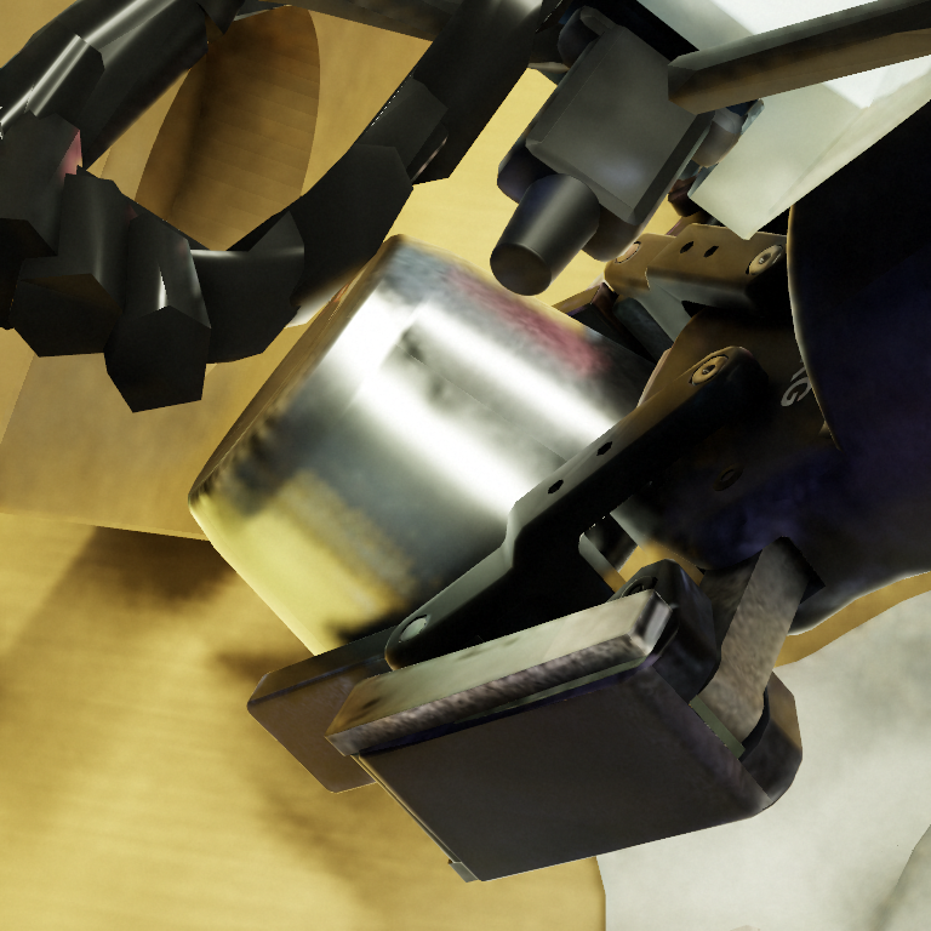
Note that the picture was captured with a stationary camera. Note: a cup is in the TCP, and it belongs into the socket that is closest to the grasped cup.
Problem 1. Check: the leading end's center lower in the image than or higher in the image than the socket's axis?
lower
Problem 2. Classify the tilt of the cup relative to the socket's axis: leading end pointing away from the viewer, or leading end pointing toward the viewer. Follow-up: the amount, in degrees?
21° toward
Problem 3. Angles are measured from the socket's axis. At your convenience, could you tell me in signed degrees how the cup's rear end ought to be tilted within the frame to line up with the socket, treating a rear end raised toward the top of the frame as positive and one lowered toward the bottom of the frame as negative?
+18°
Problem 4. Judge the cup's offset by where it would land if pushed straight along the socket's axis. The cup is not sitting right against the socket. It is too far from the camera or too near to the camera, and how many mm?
Too far from the camera, by 16 mm.
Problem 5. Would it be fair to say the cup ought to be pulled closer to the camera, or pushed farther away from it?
pulled
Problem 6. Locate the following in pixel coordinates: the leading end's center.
(288, 365)
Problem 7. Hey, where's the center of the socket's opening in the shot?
(223, 200)
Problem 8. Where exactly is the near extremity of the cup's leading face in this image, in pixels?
(282, 390)
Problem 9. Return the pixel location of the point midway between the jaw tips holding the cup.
(364, 568)
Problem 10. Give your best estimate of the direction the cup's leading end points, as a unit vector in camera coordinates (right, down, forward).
[-0.78, -0.61, -0.14]
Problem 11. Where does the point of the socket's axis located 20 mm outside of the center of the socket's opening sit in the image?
(337, 241)
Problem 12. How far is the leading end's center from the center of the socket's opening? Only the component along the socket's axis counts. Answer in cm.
1.4 cm
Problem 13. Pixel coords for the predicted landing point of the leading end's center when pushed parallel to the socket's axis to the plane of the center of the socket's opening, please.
(211, 336)
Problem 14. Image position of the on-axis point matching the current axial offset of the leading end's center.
(304, 229)
